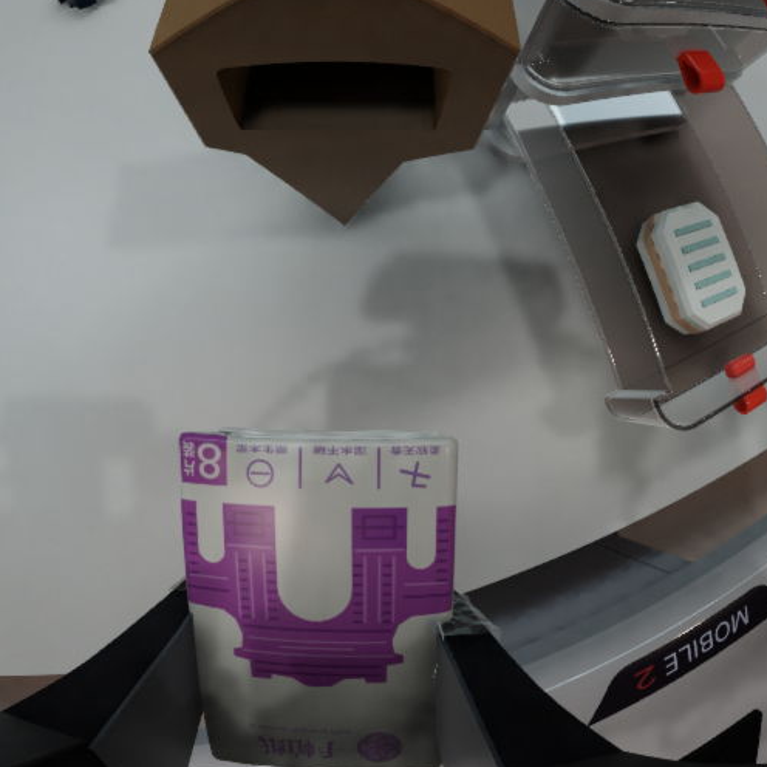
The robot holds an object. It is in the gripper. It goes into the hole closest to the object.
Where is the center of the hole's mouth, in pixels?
(334, 98)
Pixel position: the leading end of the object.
(320, 430)
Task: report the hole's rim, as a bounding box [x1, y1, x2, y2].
[212, 67, 454, 132]
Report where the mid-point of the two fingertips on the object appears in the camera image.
(326, 584)
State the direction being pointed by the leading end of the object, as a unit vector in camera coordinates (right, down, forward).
[0.00, -1.00, 0.06]
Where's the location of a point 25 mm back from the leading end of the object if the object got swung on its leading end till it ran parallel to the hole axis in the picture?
(320, 548)
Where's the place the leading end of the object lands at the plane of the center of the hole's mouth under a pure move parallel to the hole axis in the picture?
(334, 91)
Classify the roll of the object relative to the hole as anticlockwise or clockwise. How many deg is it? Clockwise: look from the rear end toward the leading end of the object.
1° anticlockwise
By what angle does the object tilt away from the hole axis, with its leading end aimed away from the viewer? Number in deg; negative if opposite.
1
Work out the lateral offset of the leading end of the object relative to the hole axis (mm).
2.9
